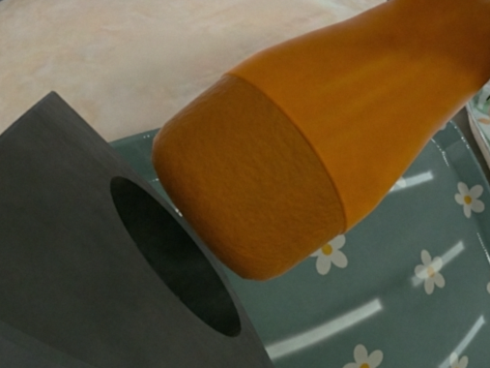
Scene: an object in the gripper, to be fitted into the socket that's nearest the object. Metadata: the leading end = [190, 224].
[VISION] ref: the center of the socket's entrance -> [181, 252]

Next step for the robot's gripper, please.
Move the object 3.8 mm toward the bottom of the picture. Then push it straight in.
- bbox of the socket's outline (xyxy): [110, 176, 241, 337]
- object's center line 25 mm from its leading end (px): [275, 159]
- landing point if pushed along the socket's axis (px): [171, 239]
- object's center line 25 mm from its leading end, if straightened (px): [275, 157]
